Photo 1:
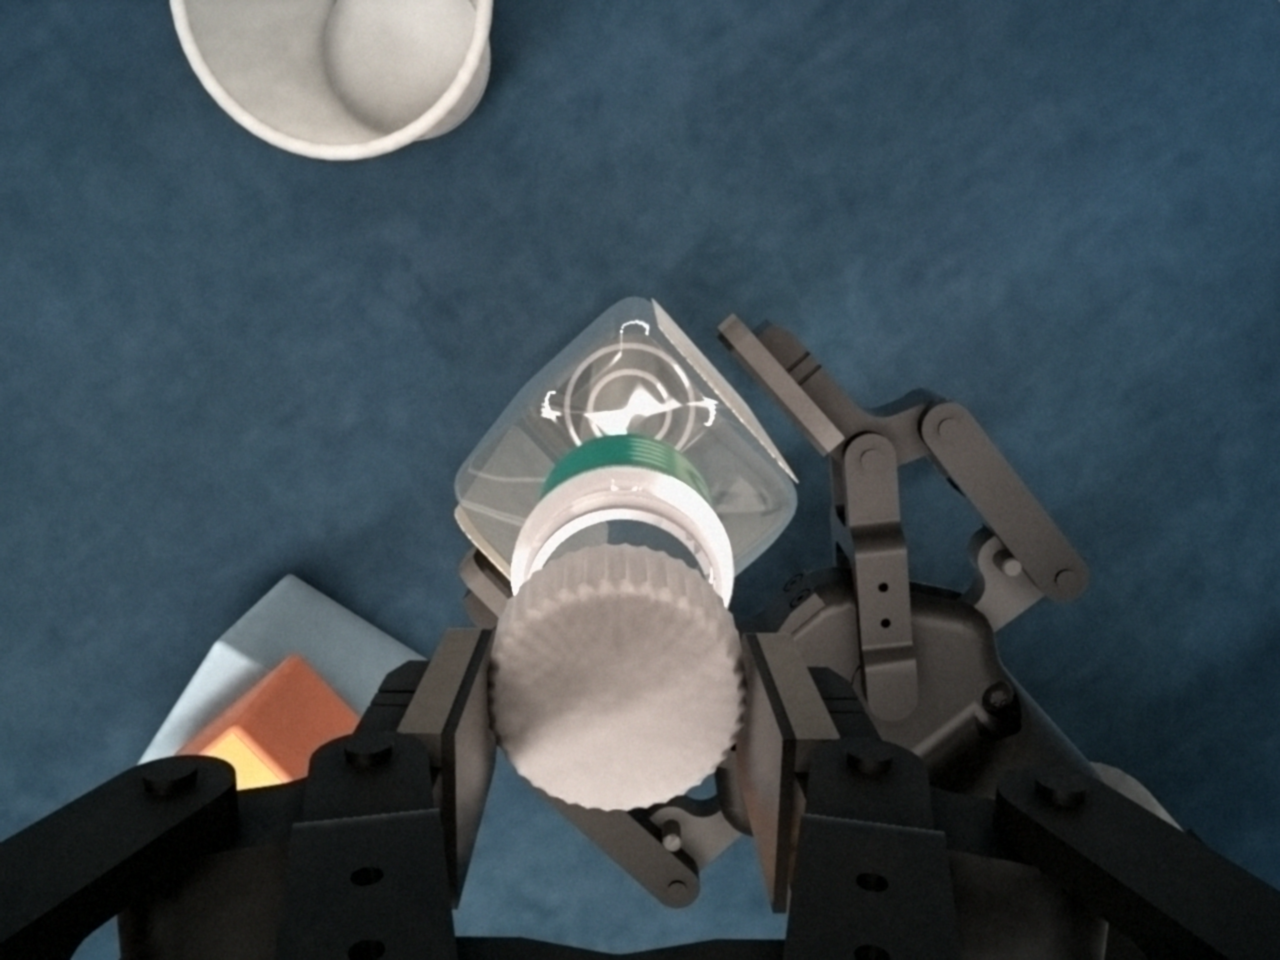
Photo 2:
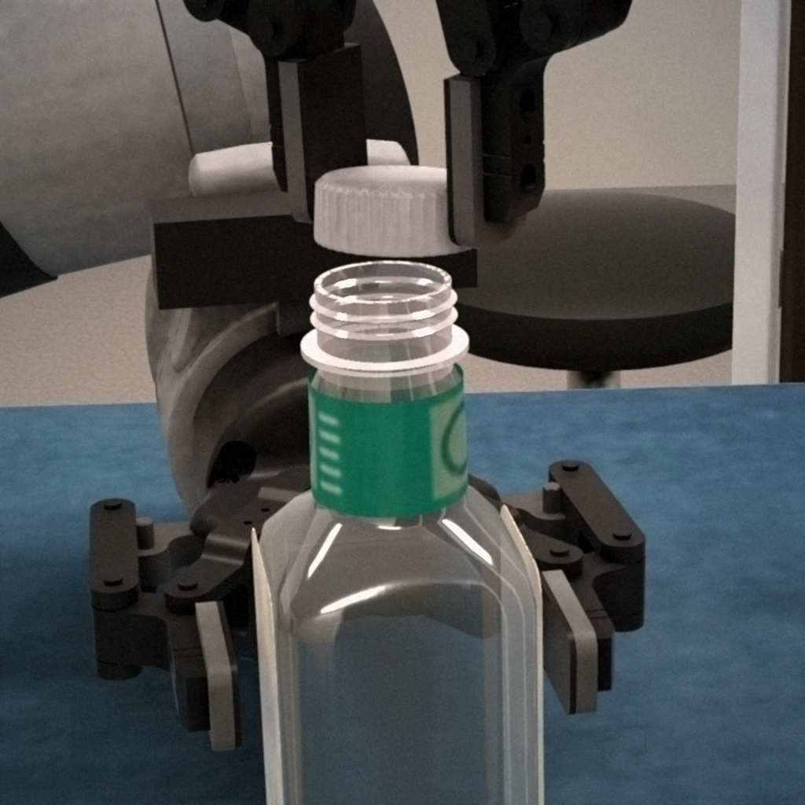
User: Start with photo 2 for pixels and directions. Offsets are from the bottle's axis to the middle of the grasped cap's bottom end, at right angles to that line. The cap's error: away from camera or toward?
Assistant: Away from the camera.
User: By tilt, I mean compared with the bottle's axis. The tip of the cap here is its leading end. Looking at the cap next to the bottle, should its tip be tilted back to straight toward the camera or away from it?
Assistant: Its tip should be tilted back away from the camera.
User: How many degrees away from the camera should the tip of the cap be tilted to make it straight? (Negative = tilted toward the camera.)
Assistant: 6°
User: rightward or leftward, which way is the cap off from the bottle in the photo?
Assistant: rightward
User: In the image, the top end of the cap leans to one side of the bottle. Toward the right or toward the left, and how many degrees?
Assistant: Toward the right, 3°
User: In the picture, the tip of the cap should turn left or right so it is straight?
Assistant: right
